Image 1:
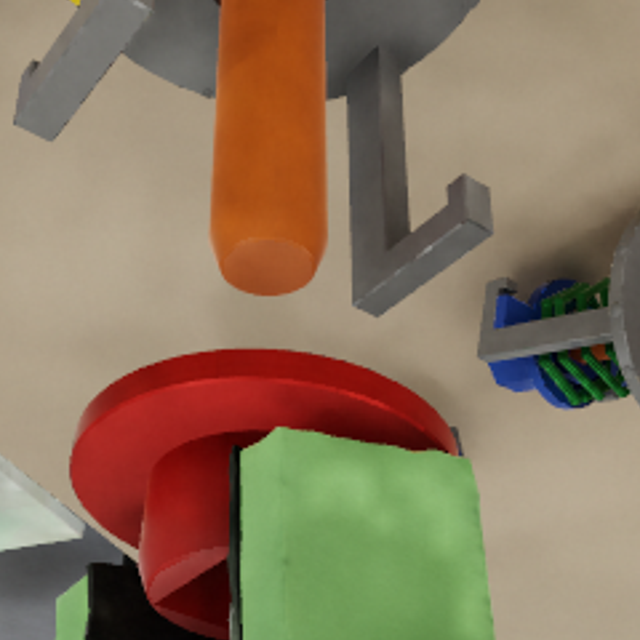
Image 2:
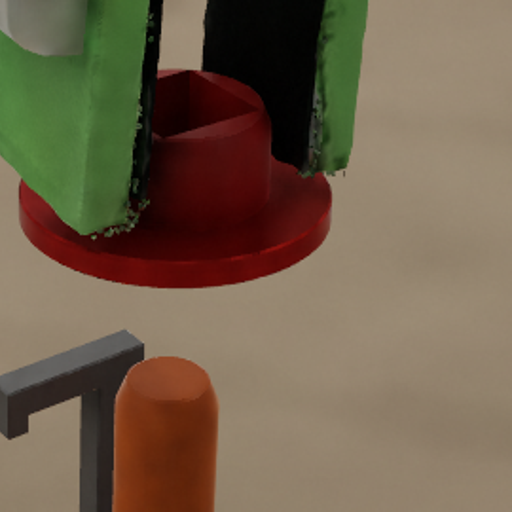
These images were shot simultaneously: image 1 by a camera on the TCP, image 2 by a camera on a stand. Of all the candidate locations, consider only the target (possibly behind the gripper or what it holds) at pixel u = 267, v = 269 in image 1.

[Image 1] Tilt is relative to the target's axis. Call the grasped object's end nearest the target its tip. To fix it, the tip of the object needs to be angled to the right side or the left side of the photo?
It needs to be angled to the left side.
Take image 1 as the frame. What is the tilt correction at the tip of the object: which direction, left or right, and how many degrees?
Left, 2°
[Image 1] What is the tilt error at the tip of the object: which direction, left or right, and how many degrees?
Right, 2°
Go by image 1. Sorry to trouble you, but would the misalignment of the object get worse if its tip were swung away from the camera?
Yes
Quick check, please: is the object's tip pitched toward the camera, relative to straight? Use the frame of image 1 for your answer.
No
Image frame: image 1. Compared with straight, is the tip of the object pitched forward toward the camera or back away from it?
The tip is pitched back away from the camera.
